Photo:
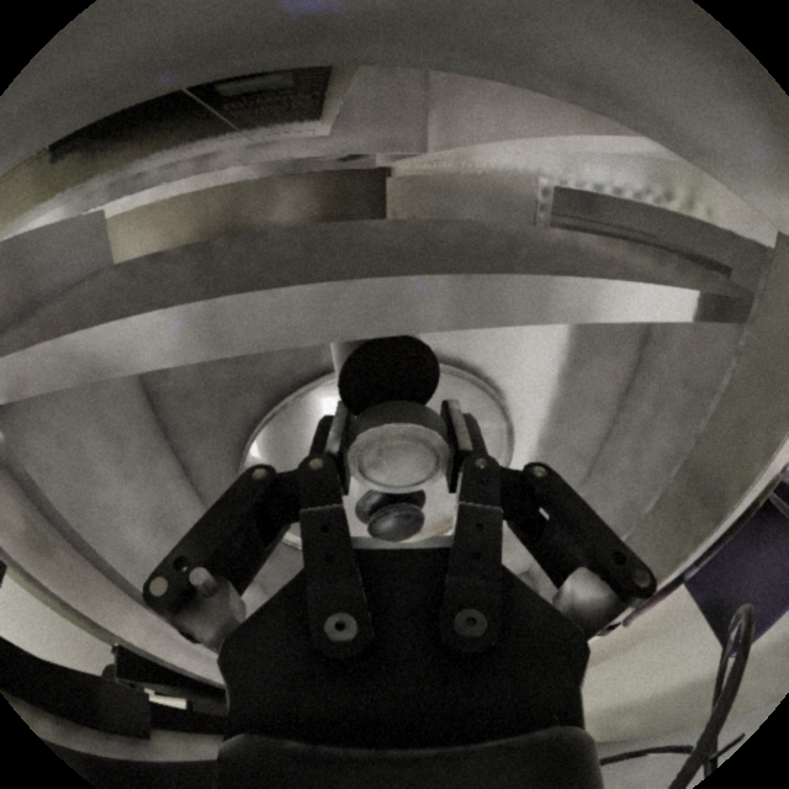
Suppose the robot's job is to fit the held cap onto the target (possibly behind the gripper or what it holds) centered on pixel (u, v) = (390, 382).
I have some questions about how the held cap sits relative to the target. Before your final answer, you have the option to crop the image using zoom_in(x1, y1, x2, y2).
zoom_in(280, 260, 510, 490)
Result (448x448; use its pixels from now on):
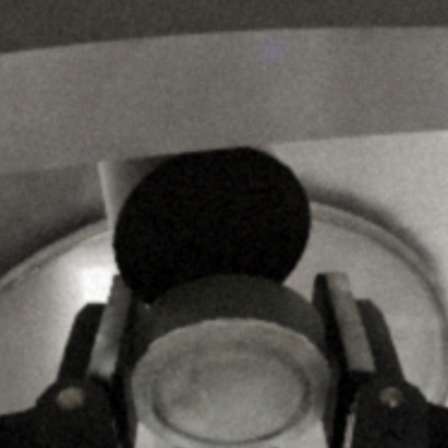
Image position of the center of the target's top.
[214, 238]
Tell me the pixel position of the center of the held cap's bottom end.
[229, 349]
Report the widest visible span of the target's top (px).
203
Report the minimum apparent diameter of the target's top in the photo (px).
167
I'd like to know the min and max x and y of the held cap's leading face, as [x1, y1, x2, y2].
[132, 274, 326, 409]
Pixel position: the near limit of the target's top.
[183, 152]
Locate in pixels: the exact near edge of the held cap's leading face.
[200, 278]
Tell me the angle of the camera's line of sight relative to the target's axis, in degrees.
35
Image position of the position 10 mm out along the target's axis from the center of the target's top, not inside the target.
[227, 267]
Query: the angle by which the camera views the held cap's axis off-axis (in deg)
47
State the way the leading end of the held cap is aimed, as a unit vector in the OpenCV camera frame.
[-0.02, -0.63, 0.78]
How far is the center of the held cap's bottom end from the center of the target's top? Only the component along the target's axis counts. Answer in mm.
8 mm
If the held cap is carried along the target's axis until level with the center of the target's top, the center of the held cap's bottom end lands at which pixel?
[220, 323]
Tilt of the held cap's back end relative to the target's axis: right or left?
Left
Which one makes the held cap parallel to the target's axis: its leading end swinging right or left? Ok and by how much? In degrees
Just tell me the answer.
13° left
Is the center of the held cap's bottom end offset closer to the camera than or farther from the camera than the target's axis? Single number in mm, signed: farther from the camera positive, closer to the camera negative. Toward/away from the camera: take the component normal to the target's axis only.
21
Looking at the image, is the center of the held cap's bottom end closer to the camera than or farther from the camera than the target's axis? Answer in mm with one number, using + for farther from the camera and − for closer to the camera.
21
